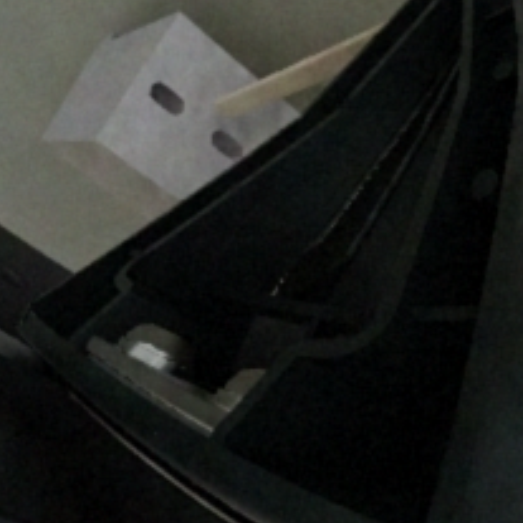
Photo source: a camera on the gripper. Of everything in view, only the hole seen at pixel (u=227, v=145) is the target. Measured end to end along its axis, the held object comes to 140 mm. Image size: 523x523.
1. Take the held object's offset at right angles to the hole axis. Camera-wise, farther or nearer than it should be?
Nearer
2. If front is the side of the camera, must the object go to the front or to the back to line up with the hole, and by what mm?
To the back, 3.5 mm.
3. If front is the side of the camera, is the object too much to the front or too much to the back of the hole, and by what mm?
Too much to the front, 3.5 mm.
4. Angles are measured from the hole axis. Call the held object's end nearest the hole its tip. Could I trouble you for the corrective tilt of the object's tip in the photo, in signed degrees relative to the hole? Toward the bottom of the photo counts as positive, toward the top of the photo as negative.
-10°
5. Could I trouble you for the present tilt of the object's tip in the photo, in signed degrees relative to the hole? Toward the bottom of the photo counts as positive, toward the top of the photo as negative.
+10°
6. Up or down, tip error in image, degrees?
Down 10°
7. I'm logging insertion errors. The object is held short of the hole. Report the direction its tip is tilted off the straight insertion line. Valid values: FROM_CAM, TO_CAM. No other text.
TO_CAM
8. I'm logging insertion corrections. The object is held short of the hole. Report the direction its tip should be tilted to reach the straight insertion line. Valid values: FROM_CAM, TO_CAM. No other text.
FROM_CAM
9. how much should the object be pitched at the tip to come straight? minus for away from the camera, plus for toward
-9°
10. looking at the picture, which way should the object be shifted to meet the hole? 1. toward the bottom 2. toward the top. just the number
1
